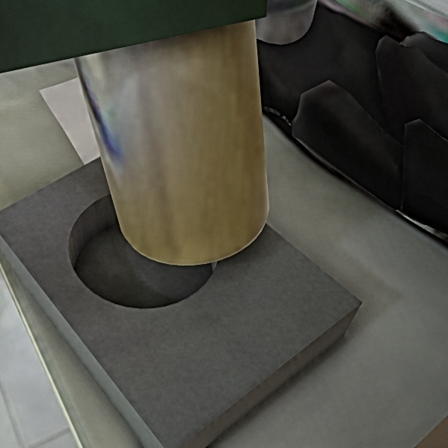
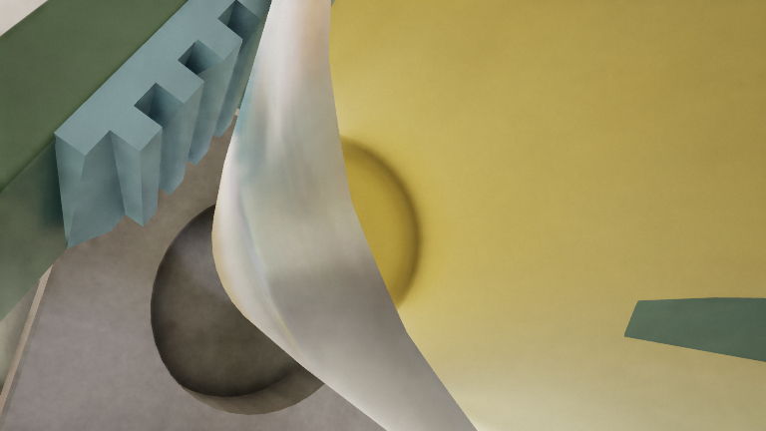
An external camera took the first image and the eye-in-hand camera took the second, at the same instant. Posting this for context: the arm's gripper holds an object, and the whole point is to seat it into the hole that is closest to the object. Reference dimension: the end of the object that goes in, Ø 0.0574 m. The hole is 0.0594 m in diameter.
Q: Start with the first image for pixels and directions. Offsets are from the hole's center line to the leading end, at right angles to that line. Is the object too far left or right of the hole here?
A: right
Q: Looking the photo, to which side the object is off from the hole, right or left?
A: Right
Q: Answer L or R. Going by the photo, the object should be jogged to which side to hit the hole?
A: L
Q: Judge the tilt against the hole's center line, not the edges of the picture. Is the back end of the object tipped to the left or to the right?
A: left
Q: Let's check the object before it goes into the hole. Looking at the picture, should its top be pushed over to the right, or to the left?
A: Right
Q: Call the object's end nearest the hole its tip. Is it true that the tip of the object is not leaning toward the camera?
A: No
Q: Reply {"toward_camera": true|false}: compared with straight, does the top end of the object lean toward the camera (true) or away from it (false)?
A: {"toward_camera": false}
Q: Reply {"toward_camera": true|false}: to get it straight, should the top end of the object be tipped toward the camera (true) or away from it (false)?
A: {"toward_camera": true}
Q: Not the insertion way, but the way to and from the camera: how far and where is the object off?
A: 8 mm too far from the camera
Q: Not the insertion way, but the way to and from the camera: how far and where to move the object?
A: 8 mm closer to the camera
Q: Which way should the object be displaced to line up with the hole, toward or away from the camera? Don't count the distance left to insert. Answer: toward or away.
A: toward
